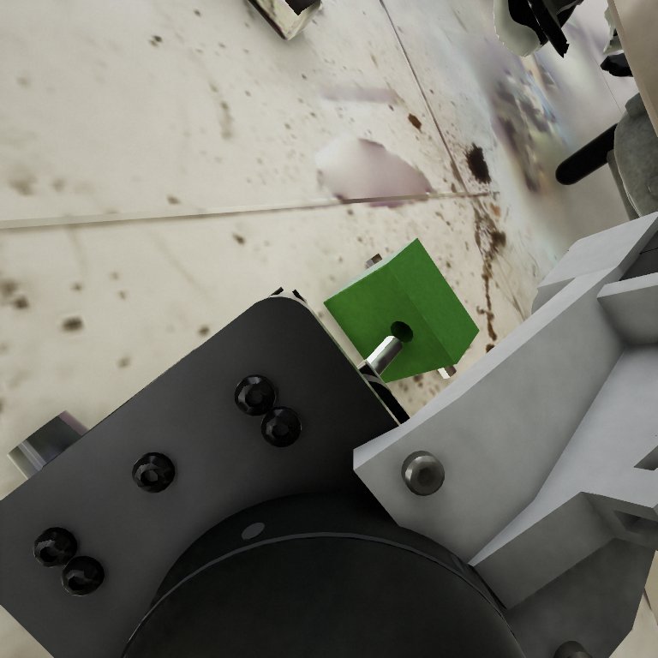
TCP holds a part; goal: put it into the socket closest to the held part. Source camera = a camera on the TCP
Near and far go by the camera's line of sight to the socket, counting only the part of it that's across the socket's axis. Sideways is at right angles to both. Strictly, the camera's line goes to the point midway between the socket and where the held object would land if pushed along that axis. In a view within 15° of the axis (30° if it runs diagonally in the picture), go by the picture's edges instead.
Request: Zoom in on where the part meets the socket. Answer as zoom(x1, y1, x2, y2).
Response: zoom(340, 310, 440, 410)
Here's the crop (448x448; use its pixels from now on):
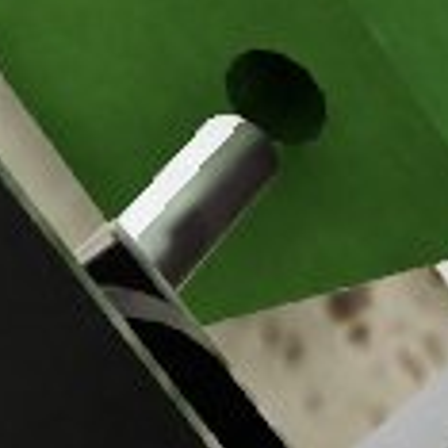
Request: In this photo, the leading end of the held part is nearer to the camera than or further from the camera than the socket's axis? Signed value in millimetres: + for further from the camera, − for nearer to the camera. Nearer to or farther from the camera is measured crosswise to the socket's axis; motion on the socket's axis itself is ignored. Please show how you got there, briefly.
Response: Leading end at (241, 149), socket at (275, 97)
Gap along the axis ≈ 1.5 mm
Pushed straight in, it lands at (248, 142)
Its miss has a component of 51.0 px further from the camera
Scale that way ≈ 6.65 px/mm
Offset = 51.0 / 6.65 = 7.7 mm
=> 7.7
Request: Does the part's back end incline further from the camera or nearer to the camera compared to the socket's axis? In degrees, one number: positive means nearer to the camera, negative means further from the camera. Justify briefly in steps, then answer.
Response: If it were straight, the part would be seen about 47° from end-on
It's seen about 51° from end-on
Its back end leans 51 - 47 = 4° further from the camera, so its leading end points nearer to the camera
=> -4
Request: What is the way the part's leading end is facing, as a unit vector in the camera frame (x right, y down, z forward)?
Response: [0.60, -0.56, 0.57]
